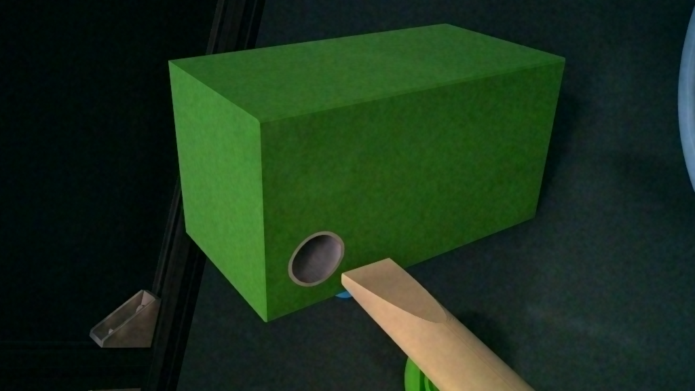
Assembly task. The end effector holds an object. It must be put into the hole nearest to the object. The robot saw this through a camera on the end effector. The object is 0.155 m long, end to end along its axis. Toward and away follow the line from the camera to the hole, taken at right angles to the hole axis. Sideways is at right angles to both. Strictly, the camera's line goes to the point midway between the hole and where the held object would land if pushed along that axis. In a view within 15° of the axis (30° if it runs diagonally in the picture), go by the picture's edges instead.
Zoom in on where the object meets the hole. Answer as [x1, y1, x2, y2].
[210, 51, 550, 391]
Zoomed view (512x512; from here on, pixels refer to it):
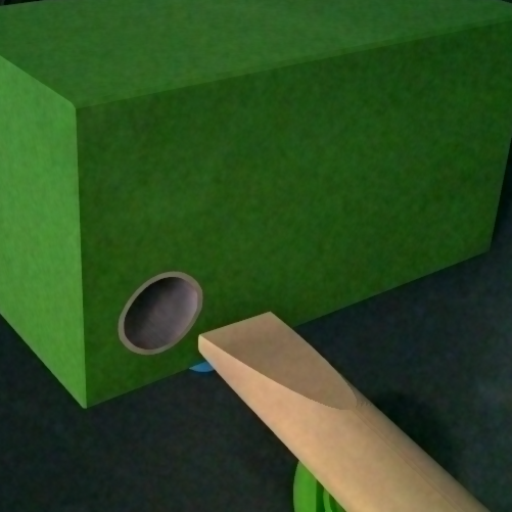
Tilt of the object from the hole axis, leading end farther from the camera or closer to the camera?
farther
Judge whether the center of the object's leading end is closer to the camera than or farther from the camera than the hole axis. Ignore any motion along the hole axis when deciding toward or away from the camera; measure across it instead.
farther
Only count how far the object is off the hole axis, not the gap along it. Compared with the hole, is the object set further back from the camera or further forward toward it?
Further back
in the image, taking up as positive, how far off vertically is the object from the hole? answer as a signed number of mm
+5.5 mm
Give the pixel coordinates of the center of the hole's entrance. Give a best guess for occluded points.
(161, 313)
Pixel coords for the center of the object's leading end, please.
(233, 329)
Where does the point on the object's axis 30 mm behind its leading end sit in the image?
(350, 446)
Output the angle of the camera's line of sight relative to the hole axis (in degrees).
45°
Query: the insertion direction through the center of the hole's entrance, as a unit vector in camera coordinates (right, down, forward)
[-0.57, -0.40, 0.72]
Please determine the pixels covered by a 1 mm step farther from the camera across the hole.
4.3
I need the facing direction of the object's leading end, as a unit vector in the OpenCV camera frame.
[-0.49, -0.42, 0.76]
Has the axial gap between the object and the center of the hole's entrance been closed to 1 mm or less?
no
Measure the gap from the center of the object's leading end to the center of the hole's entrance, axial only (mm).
13.3 mm
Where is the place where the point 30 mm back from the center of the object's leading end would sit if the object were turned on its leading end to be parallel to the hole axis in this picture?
(367, 438)
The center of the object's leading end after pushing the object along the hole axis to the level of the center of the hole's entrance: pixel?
(186, 290)
